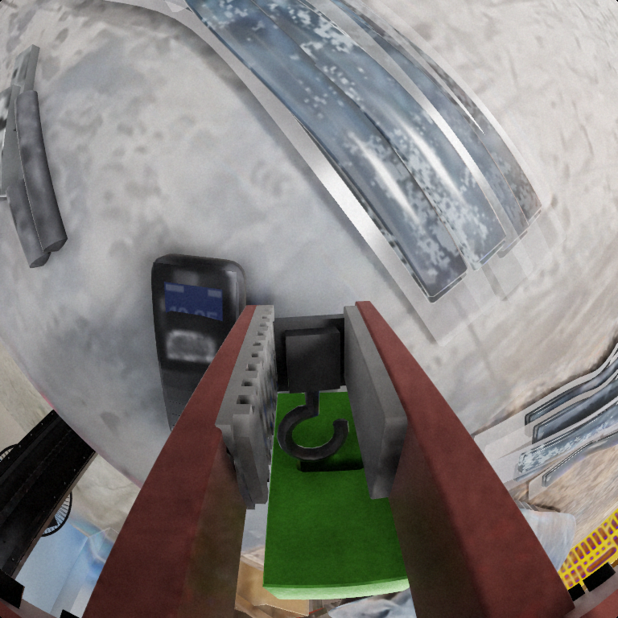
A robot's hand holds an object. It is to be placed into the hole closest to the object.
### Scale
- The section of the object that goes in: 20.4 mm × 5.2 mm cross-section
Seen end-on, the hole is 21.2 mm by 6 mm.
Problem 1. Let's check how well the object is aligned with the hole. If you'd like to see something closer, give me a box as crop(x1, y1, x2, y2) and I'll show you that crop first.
crop(230, 280, 440, 490)
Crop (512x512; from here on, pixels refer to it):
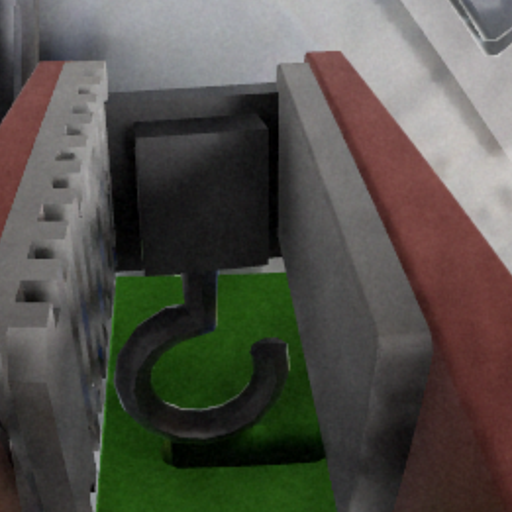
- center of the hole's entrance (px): [246, 445]
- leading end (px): [204, 439]
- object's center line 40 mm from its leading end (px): [194, 126]
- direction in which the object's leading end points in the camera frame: [0.03, 0.97, 0.23]
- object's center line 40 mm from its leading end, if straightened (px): [199, 186]
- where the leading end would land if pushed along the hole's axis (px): [205, 446]
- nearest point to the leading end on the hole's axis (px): [246, 438]
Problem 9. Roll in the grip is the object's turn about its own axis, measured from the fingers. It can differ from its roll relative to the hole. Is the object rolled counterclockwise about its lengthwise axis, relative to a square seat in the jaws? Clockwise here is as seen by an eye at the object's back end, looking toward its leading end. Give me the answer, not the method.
yes
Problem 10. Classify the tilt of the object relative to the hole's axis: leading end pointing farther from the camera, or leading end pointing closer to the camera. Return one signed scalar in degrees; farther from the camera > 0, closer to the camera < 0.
-17
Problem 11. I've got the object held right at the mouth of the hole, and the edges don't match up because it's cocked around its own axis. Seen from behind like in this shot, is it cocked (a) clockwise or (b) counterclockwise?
b
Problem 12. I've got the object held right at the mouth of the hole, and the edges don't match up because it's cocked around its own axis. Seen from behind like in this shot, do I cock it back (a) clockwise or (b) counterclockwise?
a
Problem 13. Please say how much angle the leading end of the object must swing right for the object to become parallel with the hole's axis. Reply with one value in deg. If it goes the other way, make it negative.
-1
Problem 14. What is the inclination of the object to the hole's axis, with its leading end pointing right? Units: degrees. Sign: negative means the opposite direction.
+1
